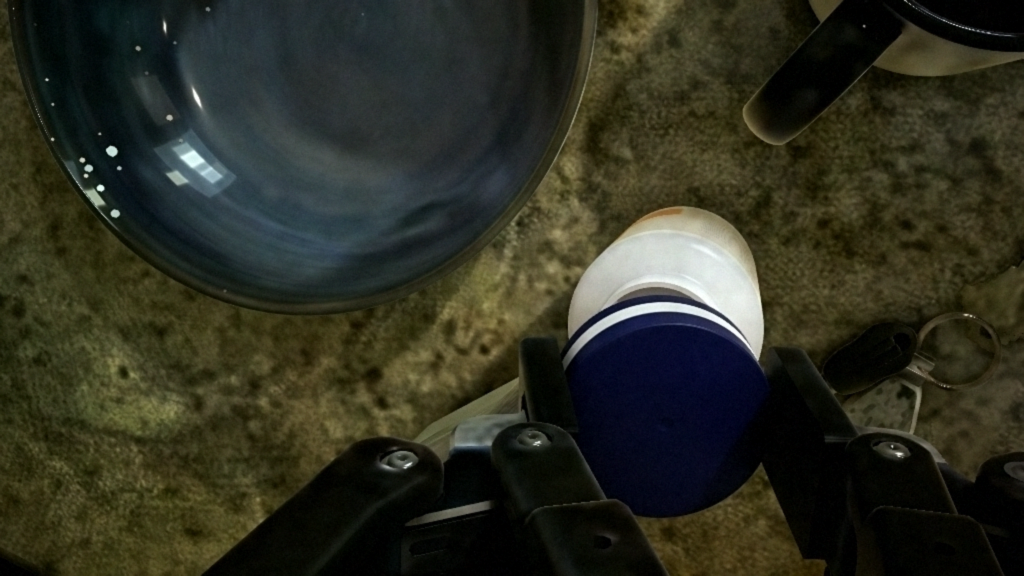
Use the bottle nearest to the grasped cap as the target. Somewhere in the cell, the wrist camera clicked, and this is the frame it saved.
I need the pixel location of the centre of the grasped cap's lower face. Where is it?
[654, 392]

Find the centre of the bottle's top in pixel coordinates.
[656, 348]

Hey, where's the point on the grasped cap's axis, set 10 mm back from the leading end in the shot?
[662, 416]

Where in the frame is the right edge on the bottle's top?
[726, 351]

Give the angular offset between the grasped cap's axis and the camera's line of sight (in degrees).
27

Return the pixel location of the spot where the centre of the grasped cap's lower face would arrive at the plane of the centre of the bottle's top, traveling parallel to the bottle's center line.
[668, 344]

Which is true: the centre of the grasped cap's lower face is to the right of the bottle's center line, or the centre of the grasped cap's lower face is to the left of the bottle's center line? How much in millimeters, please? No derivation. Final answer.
3 mm right

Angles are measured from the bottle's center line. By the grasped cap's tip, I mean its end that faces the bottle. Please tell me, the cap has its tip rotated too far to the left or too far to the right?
Too far to the left.

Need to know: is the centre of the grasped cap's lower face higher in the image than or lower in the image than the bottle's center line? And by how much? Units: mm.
1 mm higher

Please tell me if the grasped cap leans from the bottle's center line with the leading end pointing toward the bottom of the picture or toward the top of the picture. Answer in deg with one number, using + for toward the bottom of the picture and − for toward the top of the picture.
-9
